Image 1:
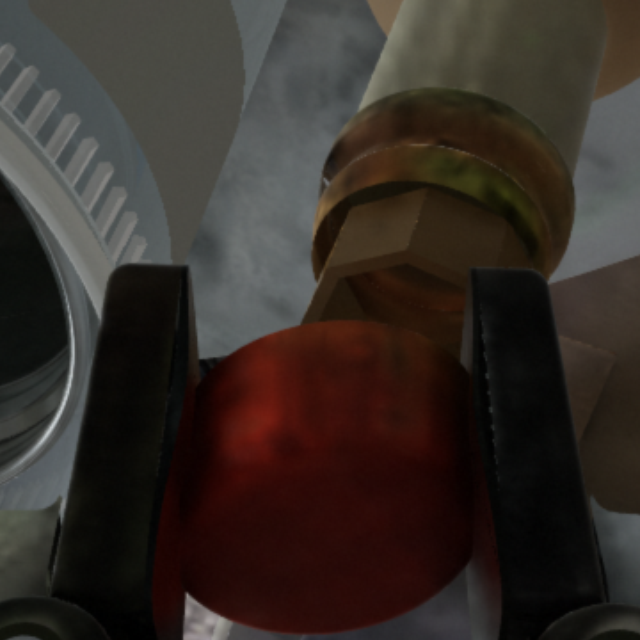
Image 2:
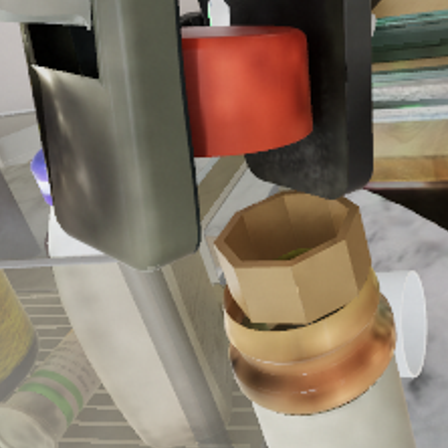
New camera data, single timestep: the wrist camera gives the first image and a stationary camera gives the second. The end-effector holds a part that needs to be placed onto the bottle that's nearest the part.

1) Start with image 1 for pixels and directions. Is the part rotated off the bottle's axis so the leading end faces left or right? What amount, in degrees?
left, 15°
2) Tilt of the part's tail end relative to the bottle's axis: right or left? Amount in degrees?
right, 15°
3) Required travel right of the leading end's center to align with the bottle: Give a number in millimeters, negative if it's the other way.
4.4
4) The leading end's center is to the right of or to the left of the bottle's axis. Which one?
left
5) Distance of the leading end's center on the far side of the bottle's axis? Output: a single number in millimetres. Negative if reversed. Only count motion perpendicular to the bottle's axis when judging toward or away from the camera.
-2.1
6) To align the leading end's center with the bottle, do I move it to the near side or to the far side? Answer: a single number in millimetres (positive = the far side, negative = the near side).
2.1
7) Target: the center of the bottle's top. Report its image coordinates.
(410, 340)
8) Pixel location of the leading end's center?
(329, 425)
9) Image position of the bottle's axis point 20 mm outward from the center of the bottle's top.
(360, 492)
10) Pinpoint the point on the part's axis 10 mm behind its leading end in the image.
(331, 513)
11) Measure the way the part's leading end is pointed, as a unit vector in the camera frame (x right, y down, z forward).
[-0.01, -0.64, 0.77]
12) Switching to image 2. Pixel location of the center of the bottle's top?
(286, 224)
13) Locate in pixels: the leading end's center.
(221, 133)
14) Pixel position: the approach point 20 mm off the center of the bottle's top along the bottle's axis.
(248, 94)
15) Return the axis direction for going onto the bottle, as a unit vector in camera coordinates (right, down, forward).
[0.21, 0.87, 0.44]
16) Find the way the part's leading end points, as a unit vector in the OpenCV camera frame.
[0.02, 0.96, 0.27]
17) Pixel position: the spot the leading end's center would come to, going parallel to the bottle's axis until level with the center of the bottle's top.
(253, 233)
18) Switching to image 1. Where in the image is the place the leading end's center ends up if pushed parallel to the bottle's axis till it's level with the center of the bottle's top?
(371, 309)
